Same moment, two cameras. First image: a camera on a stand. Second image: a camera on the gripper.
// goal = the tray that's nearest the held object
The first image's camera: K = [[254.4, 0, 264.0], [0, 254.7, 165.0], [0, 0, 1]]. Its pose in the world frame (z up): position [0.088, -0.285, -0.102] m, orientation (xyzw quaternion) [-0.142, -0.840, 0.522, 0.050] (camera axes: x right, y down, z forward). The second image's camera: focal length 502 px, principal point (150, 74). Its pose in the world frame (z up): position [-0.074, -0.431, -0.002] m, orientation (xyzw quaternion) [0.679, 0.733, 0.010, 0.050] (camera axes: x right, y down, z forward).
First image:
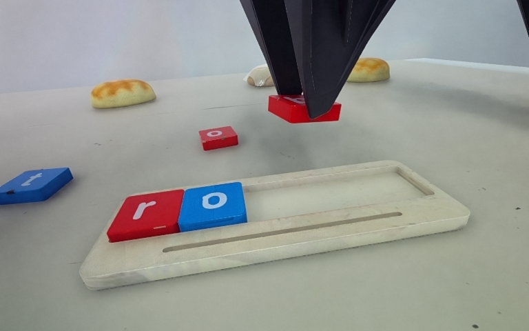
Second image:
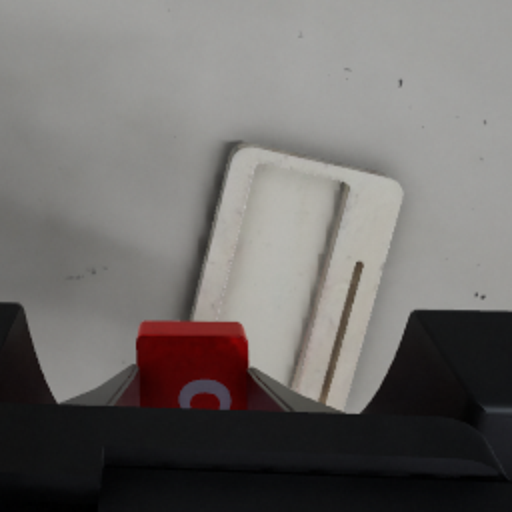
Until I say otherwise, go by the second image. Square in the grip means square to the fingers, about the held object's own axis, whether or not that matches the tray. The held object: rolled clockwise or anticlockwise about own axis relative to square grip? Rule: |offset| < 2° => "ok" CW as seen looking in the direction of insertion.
ok
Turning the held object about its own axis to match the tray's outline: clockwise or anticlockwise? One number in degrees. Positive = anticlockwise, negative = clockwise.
-14
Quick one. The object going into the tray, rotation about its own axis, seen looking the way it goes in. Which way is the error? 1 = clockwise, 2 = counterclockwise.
2
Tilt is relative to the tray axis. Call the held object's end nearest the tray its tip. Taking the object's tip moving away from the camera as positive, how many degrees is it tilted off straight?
7°
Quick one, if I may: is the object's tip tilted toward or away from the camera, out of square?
Away
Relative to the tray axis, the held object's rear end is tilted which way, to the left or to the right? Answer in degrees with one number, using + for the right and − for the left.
1
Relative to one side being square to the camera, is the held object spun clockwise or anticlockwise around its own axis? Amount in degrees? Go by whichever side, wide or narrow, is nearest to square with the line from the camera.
1° clockwise
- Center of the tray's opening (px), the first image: (329, 190)
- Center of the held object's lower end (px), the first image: (301, 115)
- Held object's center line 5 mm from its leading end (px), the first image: (302, 106)
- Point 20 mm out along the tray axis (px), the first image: (330, 157)
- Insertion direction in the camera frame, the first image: [0.06, 0.89, 0.45]
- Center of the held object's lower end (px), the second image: (192, 375)
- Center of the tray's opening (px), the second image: (268, 307)
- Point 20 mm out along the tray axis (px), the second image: (279, 341)
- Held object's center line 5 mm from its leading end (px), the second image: (192, 384)
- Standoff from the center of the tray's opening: 35.8 mm
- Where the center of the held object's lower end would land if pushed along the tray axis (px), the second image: (190, 308)
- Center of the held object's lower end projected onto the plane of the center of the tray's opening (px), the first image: (301, 169)
